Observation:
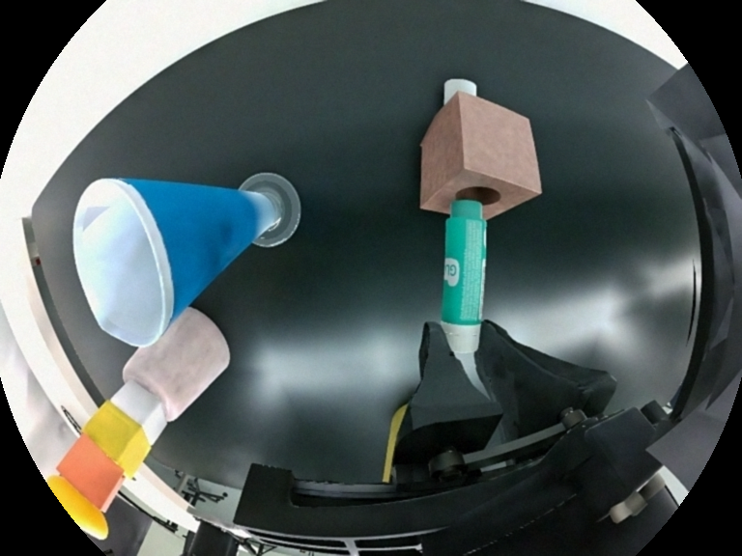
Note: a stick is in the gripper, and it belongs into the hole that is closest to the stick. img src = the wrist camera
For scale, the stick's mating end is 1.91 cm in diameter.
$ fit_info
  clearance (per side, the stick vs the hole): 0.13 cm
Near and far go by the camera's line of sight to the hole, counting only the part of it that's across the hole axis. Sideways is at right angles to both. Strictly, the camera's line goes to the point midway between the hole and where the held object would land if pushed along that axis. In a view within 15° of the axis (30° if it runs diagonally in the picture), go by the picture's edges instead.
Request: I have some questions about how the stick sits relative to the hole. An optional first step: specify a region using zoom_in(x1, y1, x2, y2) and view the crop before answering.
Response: zoom_in(370, 180, 600, 410)
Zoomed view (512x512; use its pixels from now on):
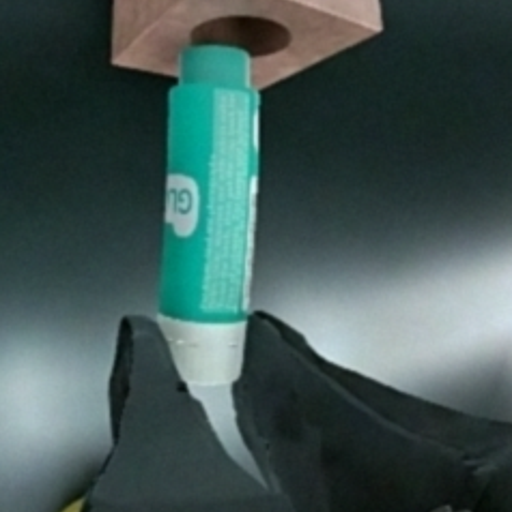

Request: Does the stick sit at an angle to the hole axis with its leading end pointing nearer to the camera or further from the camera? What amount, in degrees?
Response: Nearer, 8°

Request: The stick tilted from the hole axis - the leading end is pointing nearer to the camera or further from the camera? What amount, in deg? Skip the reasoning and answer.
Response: Nearer, 8°

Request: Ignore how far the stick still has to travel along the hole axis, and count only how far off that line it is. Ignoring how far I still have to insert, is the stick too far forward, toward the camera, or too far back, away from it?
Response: It's too far back.

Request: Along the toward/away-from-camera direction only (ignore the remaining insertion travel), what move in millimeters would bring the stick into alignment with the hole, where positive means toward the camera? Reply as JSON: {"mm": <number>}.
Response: {"mm": 5}

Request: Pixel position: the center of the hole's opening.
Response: (241, 38)

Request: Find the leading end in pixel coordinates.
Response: (214, 54)

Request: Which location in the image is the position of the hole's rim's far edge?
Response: (240, 57)

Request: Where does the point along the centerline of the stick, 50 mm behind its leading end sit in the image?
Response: (204, 289)

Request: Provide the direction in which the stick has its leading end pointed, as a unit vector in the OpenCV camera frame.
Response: [0.05, -1.00, -0.04]

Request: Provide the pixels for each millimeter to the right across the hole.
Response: 4.8

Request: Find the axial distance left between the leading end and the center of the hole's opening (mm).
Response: 2 mm

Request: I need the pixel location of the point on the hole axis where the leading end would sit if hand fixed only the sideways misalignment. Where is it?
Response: (241, 46)

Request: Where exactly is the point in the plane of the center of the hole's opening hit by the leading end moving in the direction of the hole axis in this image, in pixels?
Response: (214, 47)
